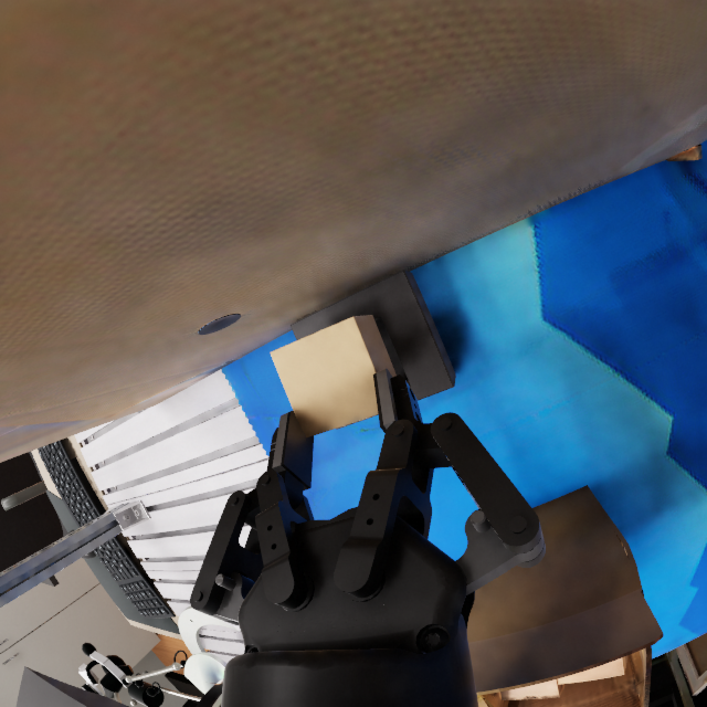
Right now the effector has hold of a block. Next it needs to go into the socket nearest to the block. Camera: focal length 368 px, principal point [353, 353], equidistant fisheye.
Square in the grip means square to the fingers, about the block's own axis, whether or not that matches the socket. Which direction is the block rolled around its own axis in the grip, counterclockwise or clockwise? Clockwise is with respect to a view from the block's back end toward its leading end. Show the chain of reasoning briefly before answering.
Across its leading end, its midline runs from [336, 329] to [365, 401]
Square in the fingers, that would run from [334, 330] to [368, 401]
So it's rolled about 4° clockwise
Answer: clockwise
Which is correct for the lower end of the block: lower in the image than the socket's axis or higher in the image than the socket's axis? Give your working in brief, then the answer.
Leading end at [351, 365], socket at [362, 365]
Gap along the axis ≈ 19.0 mm
Pushed straight in, it lands at [360, 360]
Its miss has a component of 4.8 px up in the image
Scale that way ≈ 1.47 px/mm
Offset = 4.8 / 1.47 = 3.3 mm
Answer: higher
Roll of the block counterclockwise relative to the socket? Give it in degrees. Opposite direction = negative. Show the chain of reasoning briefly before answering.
Across its leading end, its midline runs from [336, 329] to [365, 401]
Matched to the socket, that would run from [335, 329] to [366, 401]
So it's rolled about 2° clockwise
Answer: -2
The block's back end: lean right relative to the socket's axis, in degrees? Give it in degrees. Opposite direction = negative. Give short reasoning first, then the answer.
Leading end at [351, 365]
30 mm back along its center line: [338, 374]
If it were straight, that would be at [334, 375]
The difference has a component of 3.4 px right
At about 1.74 px/mm, that's 3.4 / 1.74 = 2.0 mm
Its back end leans asin(2.0 / 30) = 4° that way, so its leading end points left
Answer: 4
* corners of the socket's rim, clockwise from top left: [316, 345], [380, 316], [411, 386], [345, 411]
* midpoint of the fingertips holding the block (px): [341, 410]
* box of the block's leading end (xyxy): [303, 314, 402, 413]
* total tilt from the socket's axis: 4 deg
